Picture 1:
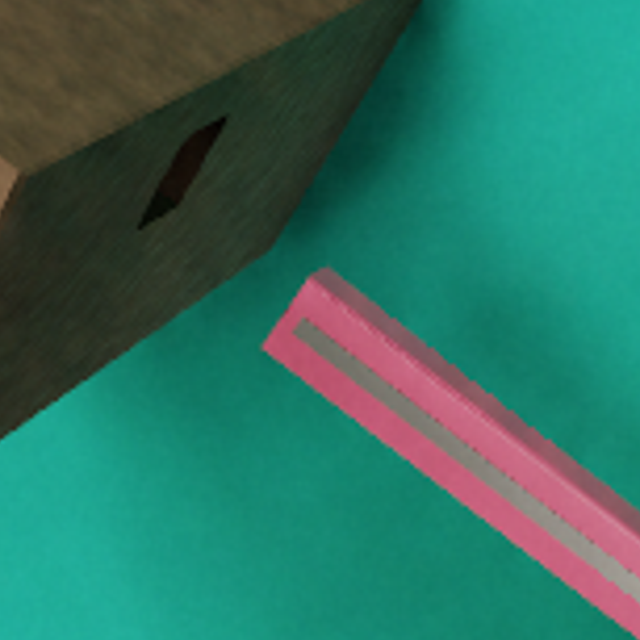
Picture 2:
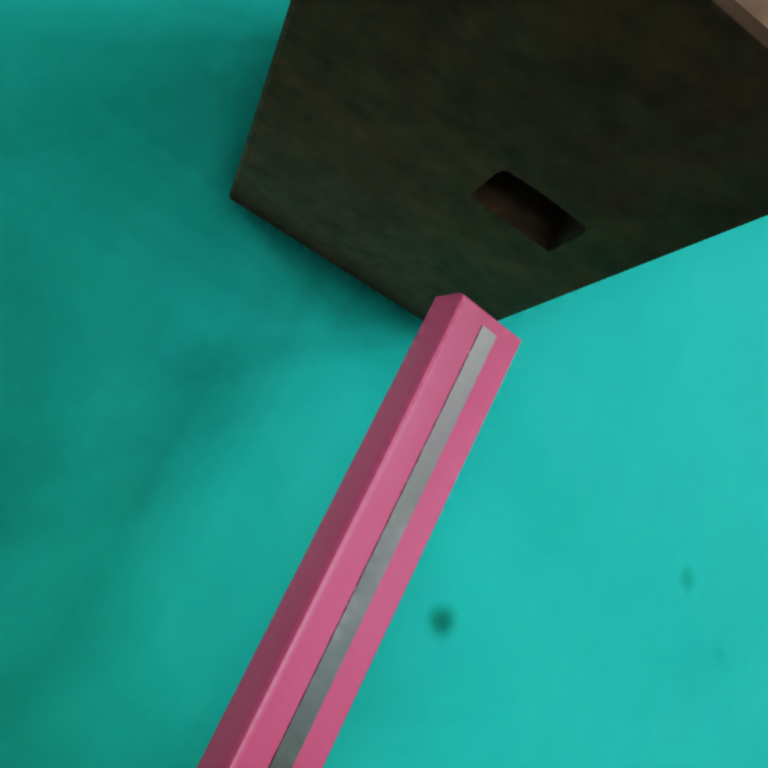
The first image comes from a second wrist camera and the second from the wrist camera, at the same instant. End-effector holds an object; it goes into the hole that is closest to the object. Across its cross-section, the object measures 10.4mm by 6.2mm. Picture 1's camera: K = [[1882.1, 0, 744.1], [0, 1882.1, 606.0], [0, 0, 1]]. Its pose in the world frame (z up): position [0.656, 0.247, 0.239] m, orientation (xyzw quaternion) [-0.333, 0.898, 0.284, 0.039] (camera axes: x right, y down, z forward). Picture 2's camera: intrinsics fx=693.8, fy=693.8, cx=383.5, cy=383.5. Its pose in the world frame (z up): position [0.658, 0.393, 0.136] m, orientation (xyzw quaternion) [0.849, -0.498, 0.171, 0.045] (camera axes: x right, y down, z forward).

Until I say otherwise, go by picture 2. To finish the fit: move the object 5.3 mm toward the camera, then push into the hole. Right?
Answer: Not yet. That move goes the wrong way. Turn the object 12 degrees counterclockwise, as seen from its tail end. Shift the object 5.3 mm away from the camera. Then guide it straight in.
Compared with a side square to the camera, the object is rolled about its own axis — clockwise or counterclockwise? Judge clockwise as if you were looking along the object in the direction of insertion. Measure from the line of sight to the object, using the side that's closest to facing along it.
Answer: clockwise
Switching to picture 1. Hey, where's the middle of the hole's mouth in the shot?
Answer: (181,173)
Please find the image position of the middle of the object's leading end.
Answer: (292,307)
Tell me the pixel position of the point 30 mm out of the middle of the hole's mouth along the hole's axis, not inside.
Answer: (396,344)
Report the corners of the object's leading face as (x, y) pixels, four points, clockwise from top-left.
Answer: (307,276), (326,265), (278,336), (258,348)
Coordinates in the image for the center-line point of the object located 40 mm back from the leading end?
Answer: (578,529)
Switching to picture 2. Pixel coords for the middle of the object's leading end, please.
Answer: (480,318)
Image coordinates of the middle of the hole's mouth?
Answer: (528,212)
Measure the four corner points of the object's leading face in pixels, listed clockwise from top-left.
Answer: (435,296), (464,291), (525,339), (494,341)
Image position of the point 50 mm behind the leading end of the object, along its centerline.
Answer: (283,723)
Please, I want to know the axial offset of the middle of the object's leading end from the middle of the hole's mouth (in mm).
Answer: 19.1 mm
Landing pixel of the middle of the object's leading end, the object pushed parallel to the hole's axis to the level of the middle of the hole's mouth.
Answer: (541,193)
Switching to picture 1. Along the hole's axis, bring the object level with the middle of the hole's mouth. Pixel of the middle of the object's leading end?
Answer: (152,195)
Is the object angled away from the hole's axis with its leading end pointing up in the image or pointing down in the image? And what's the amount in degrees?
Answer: down, 1 degree
